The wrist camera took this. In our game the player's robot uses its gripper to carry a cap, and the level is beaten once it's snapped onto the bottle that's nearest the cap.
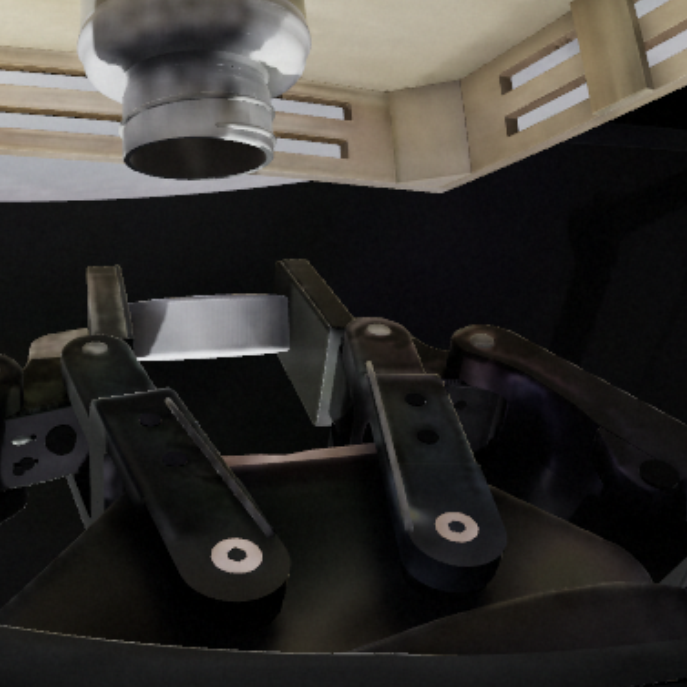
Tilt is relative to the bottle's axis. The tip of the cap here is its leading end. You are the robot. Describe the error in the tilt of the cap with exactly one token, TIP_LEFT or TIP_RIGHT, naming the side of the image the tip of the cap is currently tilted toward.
TIP_LEFT
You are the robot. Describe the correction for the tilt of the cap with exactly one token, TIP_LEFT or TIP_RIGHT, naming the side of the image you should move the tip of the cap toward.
TIP_RIGHT
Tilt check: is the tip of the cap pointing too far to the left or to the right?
left
